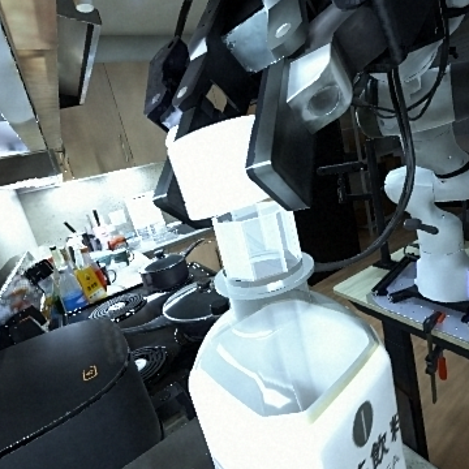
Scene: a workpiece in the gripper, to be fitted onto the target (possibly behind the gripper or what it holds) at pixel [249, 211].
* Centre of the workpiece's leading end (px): (241,202)
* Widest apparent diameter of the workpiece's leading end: 106 px
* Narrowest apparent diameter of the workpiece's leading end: 10 px
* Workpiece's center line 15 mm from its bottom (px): (225,153)
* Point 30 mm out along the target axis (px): (227,115)
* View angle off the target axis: 79°
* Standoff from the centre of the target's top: 4 mm
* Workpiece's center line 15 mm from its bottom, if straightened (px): (229,152)
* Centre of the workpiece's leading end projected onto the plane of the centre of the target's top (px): (244,215)
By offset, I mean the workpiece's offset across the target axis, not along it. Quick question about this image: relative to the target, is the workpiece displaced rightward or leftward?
It's displaced leftward.
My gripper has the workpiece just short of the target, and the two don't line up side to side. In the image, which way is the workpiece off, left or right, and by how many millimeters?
Left, 2 mm
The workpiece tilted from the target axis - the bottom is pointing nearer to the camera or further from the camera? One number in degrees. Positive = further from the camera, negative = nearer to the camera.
-3
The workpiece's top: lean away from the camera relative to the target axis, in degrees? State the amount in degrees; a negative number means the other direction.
3
